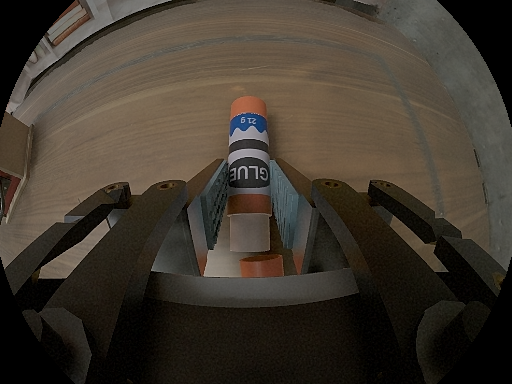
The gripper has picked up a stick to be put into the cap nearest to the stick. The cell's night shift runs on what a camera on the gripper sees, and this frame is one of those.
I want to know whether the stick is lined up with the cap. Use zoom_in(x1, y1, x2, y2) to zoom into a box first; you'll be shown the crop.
zoom_in(120, 80, 330, 290)
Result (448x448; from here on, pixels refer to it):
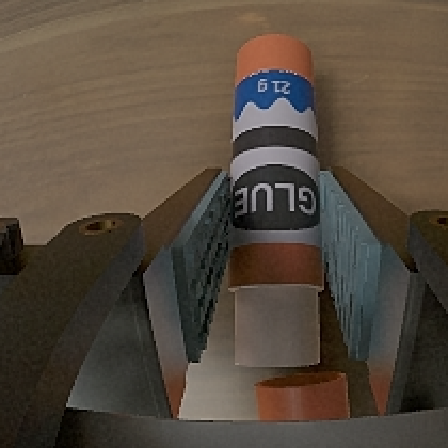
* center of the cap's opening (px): (300, 379)
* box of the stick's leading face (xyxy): [235, 359, 319, 367]
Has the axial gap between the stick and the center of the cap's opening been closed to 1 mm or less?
no
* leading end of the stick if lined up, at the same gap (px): (298, 359)
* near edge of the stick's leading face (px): (276, 367)
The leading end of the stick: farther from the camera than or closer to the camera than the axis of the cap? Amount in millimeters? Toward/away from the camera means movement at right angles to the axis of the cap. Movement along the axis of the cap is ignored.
Unclear from this view: probably between 19 mm closer and 1 mm closer. A closer look or another angle would help.
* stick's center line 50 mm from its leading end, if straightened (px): (261, 187)
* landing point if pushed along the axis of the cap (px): (279, 384)
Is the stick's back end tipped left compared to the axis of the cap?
no
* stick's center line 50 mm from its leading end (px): (275, 187)
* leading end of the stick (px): (277, 363)
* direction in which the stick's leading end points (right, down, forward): [0.02, 0.97, -0.23]
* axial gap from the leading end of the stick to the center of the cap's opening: 6 mm
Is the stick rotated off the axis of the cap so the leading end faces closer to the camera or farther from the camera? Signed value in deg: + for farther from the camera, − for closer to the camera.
-1
